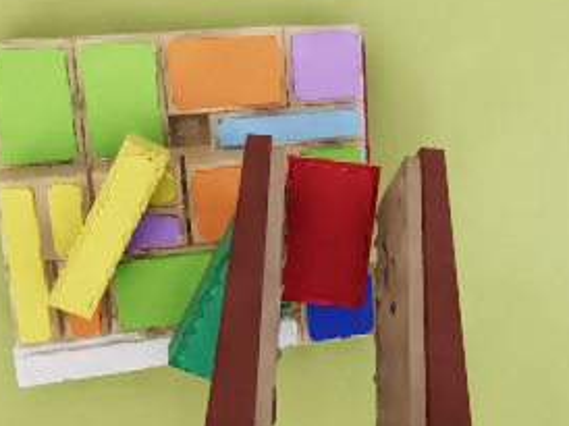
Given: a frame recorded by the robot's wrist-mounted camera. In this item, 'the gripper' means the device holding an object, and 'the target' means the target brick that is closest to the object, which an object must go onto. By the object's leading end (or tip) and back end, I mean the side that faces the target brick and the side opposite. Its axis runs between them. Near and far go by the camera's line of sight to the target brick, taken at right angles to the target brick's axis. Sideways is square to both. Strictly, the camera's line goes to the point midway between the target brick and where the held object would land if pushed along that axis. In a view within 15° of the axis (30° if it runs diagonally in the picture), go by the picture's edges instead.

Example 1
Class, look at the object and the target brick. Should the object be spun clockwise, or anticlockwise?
clockwise
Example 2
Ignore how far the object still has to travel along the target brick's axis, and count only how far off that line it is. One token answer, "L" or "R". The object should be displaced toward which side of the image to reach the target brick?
L
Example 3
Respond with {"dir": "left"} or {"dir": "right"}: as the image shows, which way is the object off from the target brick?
{"dir": "right"}
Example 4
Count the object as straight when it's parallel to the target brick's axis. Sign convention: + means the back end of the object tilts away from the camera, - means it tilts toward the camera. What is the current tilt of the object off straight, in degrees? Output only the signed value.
-10
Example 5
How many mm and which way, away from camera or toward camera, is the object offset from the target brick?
10.1 mm toward the camera.
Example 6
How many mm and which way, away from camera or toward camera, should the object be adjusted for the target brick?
10.1 mm away from the camera.
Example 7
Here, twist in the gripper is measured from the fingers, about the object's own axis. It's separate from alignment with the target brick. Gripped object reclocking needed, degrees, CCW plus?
+2°
